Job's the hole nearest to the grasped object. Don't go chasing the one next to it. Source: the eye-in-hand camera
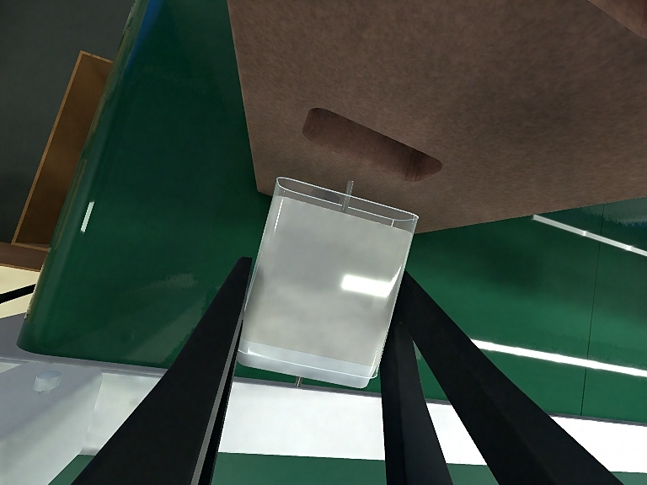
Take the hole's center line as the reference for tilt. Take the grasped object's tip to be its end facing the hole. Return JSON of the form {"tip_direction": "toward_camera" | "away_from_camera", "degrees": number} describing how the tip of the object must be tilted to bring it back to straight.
{"tip_direction": "away_from_camera", "degrees": 7}
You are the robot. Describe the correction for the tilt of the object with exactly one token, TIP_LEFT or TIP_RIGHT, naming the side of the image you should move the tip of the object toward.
TIP_RIGHT
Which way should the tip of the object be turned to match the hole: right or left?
Right
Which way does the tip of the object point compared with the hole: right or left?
Left
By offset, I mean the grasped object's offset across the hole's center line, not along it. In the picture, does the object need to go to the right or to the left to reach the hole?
It needs to go to the right.
